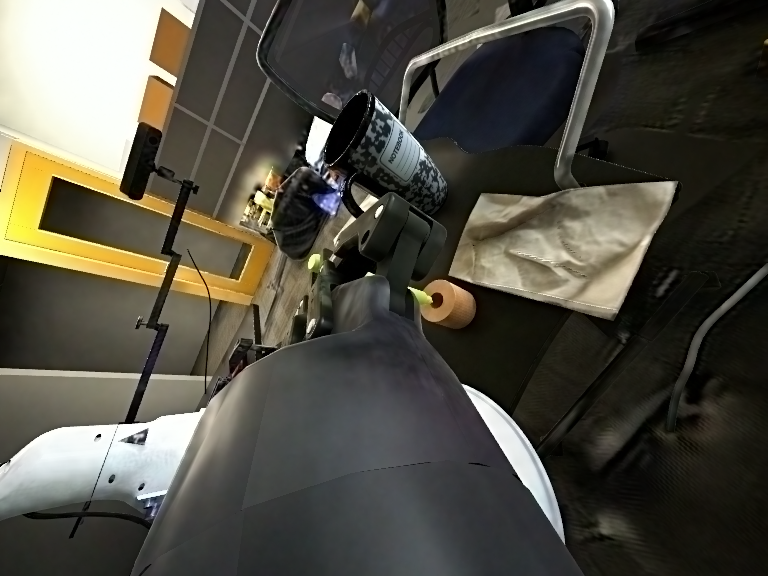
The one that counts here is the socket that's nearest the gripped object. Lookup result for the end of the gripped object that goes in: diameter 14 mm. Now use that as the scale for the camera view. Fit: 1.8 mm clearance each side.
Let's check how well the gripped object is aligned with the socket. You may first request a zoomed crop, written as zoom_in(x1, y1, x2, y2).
zoom_in(380, 250, 480, 350)
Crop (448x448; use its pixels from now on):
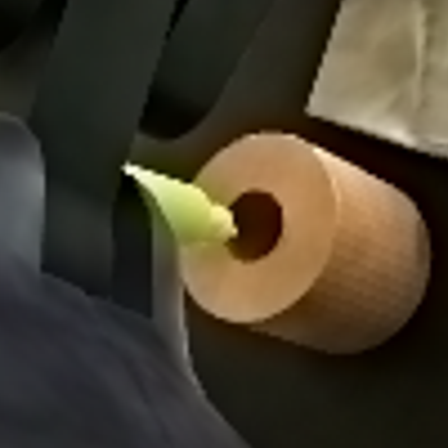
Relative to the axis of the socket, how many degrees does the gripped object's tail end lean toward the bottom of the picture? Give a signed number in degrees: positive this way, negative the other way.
2
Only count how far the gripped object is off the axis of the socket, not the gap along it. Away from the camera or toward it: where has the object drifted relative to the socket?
Away from it
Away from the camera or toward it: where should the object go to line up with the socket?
Toward it
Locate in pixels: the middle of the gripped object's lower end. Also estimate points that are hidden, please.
[235, 233]
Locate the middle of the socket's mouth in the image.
[251, 226]
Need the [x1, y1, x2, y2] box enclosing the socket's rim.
[221, 190, 283, 262]
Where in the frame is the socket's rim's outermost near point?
[280, 237]
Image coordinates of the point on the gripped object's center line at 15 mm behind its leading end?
[195, 220]
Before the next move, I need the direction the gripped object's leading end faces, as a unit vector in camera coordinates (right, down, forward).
[0.73, 0.24, 0.65]
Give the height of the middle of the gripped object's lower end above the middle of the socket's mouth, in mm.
1.6
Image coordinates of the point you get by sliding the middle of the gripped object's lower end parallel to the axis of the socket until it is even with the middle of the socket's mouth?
[239, 234]
